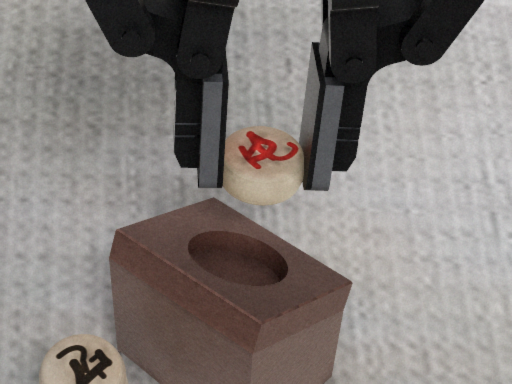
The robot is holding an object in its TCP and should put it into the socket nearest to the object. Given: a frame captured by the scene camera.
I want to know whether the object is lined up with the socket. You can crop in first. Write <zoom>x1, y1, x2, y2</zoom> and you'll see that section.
<zoom>110, 100, 340, 330</zoom>
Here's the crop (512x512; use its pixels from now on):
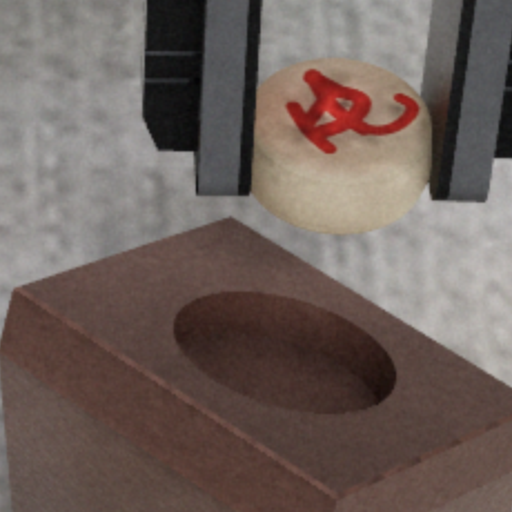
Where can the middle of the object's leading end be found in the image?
(333, 177)
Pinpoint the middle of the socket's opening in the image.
(285, 350)
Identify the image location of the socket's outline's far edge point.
(299, 300)
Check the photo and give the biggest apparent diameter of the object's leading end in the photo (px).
183 px
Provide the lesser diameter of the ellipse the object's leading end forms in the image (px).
123 px
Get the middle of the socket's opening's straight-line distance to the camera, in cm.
41.4 cm
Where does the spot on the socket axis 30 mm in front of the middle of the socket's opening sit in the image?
(342, 151)
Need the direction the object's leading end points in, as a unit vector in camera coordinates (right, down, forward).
[-0.08, 0.73, 0.68]
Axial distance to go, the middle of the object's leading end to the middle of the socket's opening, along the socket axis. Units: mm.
24.8 mm
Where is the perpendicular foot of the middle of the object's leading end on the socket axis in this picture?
(332, 187)
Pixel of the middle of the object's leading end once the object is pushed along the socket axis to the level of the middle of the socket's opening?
(286, 340)
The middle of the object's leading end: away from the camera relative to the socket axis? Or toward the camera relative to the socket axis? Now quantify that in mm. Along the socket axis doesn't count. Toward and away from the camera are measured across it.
away, 2.9 mm
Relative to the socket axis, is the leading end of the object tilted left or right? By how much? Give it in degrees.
right, 7°
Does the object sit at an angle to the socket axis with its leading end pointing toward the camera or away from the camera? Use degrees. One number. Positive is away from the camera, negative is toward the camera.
18
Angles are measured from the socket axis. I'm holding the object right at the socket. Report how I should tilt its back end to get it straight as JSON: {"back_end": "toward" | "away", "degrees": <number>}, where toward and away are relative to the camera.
{"back_end": "away", "degrees": 18}
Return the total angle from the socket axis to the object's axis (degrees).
19°
